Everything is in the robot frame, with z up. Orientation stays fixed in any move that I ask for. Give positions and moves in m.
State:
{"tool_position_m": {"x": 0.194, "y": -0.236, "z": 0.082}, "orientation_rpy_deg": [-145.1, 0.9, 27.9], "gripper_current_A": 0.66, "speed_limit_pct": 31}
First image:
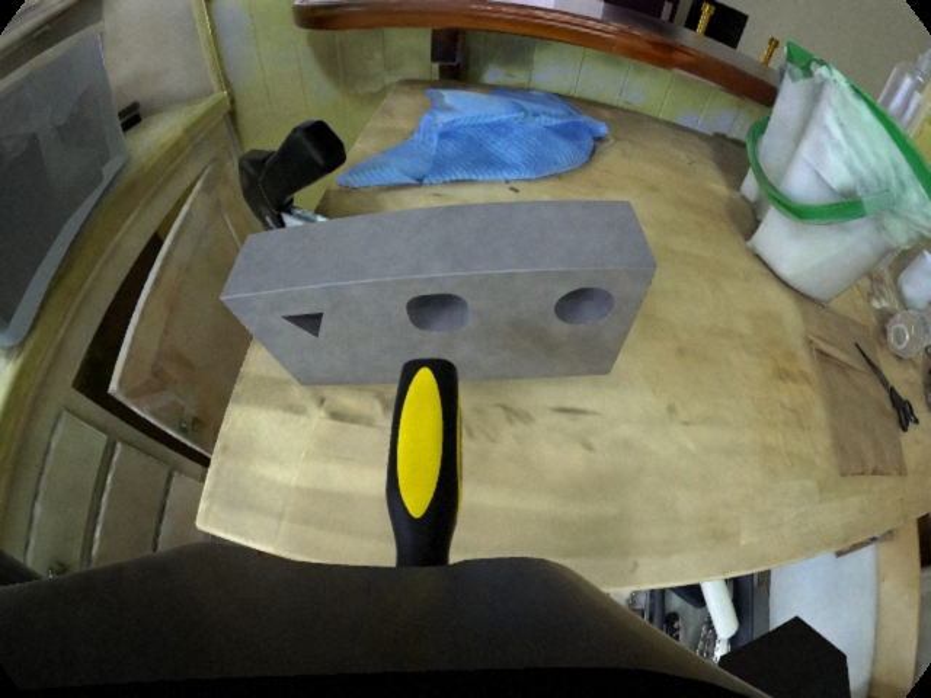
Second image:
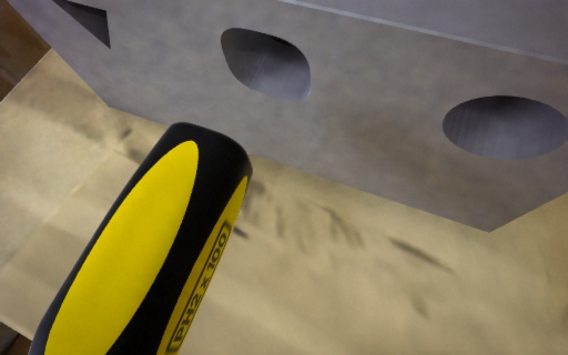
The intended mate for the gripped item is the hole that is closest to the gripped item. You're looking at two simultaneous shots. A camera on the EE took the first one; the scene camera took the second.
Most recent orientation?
[-145.1, 0.9, 27.9]
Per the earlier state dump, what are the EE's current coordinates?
{"x": 0.194, "y": -0.236, "z": 0.082}
